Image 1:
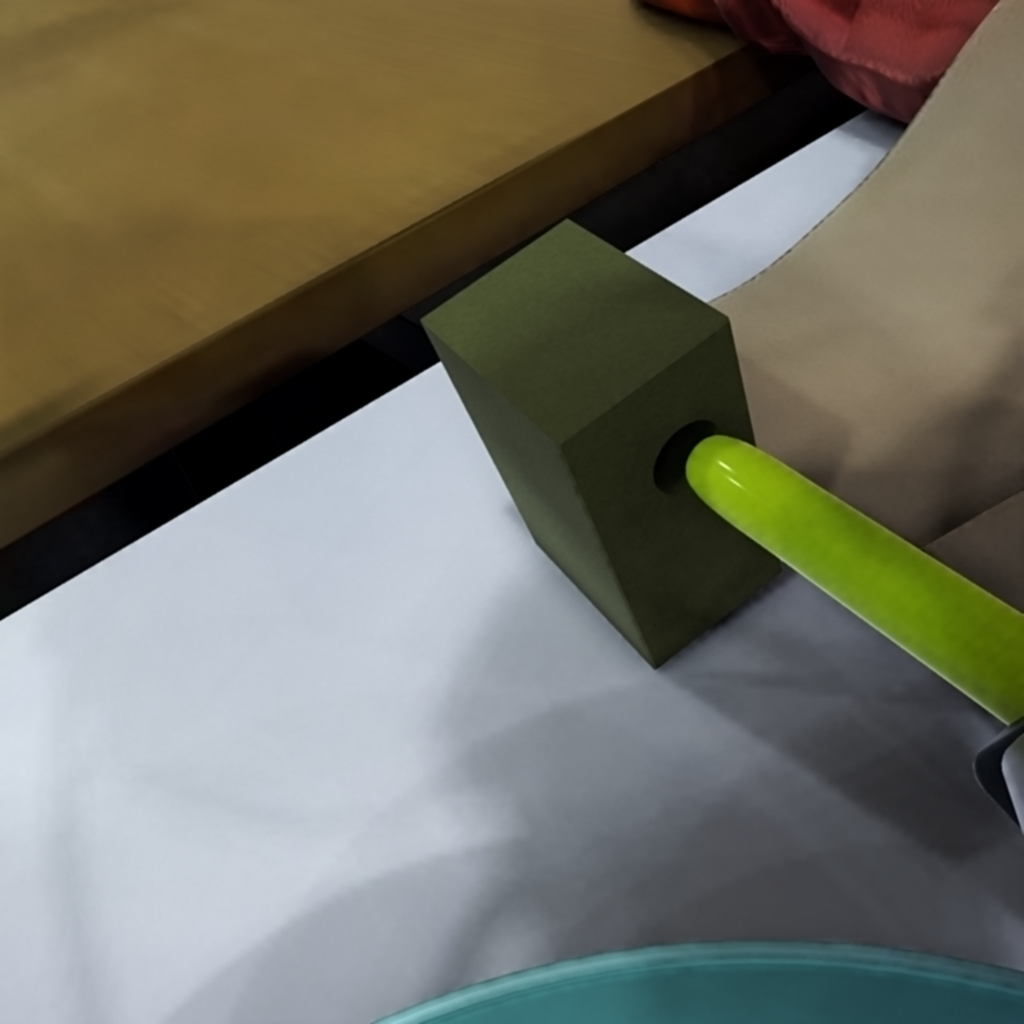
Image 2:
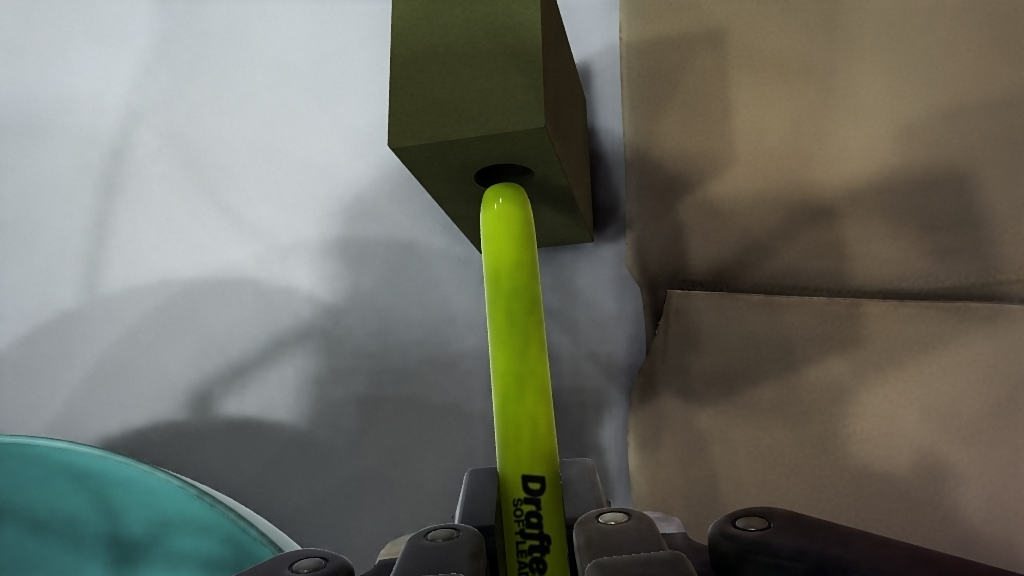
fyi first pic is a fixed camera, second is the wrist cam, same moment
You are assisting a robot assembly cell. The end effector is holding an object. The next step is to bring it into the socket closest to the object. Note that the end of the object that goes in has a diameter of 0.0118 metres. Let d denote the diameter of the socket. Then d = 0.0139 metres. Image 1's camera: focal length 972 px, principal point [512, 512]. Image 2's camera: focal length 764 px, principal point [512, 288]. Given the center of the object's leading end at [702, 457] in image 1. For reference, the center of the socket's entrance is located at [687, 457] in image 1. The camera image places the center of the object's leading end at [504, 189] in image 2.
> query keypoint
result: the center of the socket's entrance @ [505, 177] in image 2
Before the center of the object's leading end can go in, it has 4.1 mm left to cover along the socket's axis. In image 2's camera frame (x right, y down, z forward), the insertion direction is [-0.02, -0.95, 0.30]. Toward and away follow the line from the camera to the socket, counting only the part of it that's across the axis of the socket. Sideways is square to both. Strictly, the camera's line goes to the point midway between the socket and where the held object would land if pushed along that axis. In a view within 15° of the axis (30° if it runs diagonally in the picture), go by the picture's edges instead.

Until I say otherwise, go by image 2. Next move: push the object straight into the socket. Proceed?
Not yet. Swing the object's back end 4 deg to the left, pivoting on its leading end. Move the object 2.9 mm away from the viewer. Then guide it straight in.
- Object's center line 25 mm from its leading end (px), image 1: [825, 539]
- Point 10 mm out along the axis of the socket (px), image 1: [728, 489]
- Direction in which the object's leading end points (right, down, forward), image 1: [-0.56, -0.50, 0.66]
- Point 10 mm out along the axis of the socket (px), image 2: [505, 219]
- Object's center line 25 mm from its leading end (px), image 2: [514, 298]
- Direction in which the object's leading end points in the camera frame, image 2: [-0.09, -0.95, 0.31]
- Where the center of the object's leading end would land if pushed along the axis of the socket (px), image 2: [503, 172]
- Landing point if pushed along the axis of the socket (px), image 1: [686, 444]
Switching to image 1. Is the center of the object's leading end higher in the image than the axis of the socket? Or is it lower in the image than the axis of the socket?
Higher
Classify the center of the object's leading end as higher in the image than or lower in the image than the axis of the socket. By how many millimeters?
Higher, 1.5 mm
